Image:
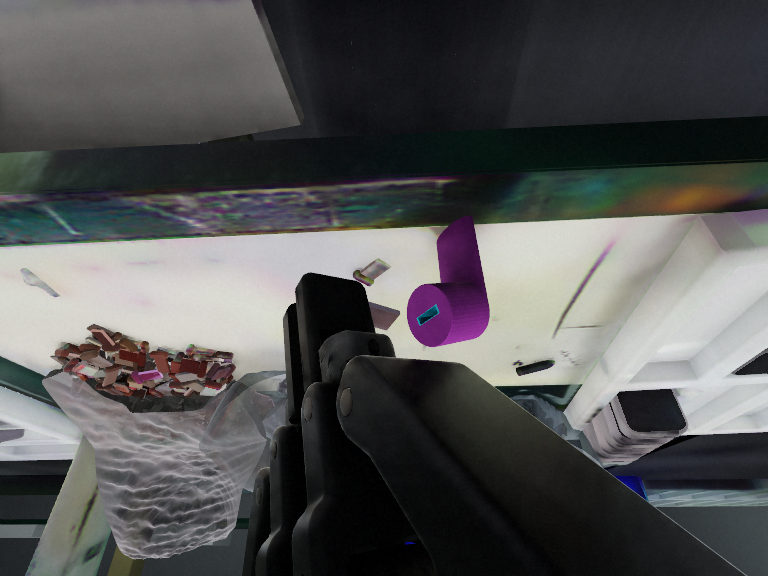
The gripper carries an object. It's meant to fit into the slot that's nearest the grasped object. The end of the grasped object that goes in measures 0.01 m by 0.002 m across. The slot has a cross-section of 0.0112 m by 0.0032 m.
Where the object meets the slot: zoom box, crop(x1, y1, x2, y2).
crop(350, 260, 470, 380)
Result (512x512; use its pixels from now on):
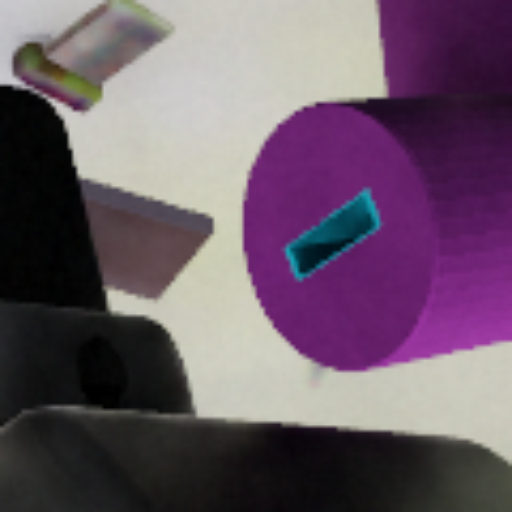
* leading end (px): (185, 261)
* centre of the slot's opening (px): (331, 237)
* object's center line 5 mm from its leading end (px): (132, 245)
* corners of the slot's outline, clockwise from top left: (289, 247), (363, 194), (376, 226), (301, 277)
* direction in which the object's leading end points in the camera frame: [0.89, 0.28, 0.37]
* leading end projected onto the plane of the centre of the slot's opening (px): (347, 239)
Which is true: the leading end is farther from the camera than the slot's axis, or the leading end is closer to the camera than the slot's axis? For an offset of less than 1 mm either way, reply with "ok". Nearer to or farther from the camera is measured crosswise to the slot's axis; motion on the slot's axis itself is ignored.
closer
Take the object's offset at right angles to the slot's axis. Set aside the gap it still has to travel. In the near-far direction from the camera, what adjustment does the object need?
Move it farther from the camera.
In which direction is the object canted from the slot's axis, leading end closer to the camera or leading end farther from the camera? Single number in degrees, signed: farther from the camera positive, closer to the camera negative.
-13
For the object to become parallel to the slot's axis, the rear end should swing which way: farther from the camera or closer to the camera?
closer
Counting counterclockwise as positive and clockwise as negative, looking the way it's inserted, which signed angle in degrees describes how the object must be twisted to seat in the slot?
-10°
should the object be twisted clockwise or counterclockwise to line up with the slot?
clockwise
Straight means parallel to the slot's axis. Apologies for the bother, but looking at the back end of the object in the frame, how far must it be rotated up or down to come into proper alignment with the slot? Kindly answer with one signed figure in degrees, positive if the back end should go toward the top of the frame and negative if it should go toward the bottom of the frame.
-21°
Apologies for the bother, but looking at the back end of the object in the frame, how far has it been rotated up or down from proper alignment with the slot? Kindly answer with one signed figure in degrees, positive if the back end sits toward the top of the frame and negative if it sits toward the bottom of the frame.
+21°
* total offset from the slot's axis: 1.9 mm
